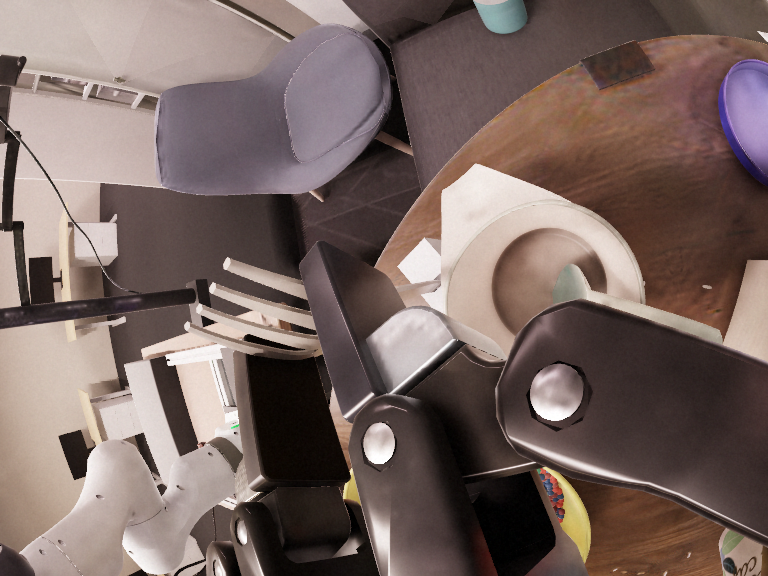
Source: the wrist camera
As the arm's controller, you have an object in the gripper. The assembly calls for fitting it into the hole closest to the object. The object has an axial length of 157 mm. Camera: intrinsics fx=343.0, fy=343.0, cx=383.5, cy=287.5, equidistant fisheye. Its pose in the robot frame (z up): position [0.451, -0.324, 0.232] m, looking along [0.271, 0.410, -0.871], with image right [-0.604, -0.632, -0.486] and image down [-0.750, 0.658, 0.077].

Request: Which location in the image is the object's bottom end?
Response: (435, 286)
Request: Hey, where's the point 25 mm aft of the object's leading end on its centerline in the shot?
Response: (424, 289)
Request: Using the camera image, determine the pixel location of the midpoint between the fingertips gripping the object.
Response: (305, 313)
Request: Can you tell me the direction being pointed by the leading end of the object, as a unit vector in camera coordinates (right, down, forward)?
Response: [0.37, -0.07, 0.93]
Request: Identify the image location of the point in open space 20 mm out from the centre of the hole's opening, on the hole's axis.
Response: (424, 285)
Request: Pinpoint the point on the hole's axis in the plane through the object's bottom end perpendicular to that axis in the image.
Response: (435, 283)
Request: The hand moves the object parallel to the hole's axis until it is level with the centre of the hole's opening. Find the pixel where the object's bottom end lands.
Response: (437, 286)
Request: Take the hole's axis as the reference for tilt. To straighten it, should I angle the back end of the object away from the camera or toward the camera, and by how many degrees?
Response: Away from the camera, 8 degrees
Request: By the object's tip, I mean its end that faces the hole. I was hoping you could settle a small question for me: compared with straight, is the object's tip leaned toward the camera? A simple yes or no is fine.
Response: No
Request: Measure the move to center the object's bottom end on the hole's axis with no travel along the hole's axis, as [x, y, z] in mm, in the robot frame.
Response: [1.5, -1.1, 0.0]
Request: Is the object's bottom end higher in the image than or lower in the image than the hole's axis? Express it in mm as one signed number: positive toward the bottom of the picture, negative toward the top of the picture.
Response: 1.8
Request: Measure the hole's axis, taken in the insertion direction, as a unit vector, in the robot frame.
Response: [0.00, 0.00, -1.00]
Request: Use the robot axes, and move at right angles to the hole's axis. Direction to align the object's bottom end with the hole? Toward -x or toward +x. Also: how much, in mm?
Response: 1.5 mm +x
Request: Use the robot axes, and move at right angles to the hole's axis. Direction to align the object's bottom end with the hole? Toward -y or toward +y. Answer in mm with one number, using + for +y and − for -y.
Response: -1.1
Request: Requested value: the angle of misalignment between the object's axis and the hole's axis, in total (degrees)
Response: 8
